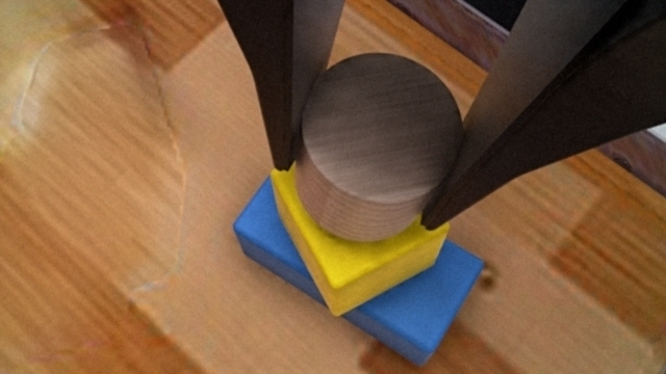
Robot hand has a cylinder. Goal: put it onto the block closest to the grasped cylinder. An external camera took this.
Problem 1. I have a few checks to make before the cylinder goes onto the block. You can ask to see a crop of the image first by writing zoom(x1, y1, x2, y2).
zoom(240, 40, 530, 330)
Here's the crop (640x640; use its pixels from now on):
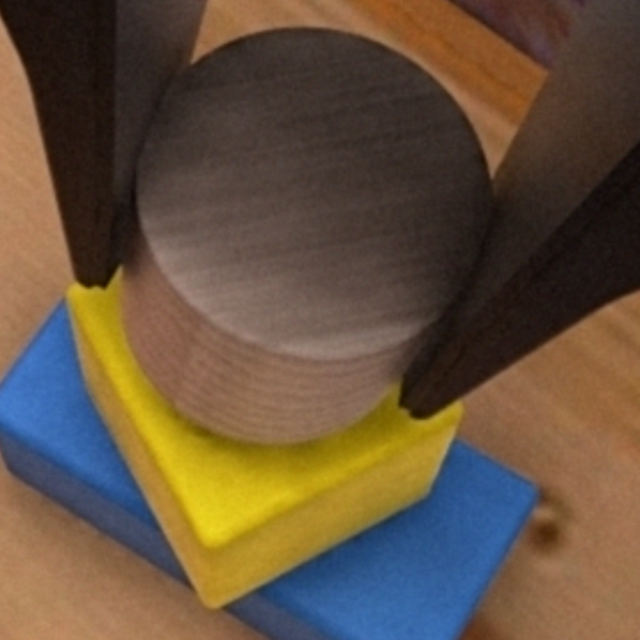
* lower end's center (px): (269, 299)
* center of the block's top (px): (261, 347)
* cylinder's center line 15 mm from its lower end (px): (291, 245)
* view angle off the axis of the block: 21.5 deg
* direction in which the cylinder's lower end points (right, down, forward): [-0.10, 0.32, 0.94]
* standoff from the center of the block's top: 6 mm
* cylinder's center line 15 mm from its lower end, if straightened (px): (274, 236)
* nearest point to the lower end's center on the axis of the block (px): (263, 324)
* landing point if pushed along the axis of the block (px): (267, 323)
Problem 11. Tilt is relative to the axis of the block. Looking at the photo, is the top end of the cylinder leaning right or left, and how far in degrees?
Right, 6.3°
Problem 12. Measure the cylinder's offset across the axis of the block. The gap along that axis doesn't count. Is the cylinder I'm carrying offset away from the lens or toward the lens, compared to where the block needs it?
It's offset away from the lens.
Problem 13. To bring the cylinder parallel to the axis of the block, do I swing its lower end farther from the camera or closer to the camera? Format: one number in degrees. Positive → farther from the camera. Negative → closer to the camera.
-3.2
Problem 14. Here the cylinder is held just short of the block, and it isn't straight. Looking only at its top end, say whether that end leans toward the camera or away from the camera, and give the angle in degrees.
Toward the camera, 3.2°
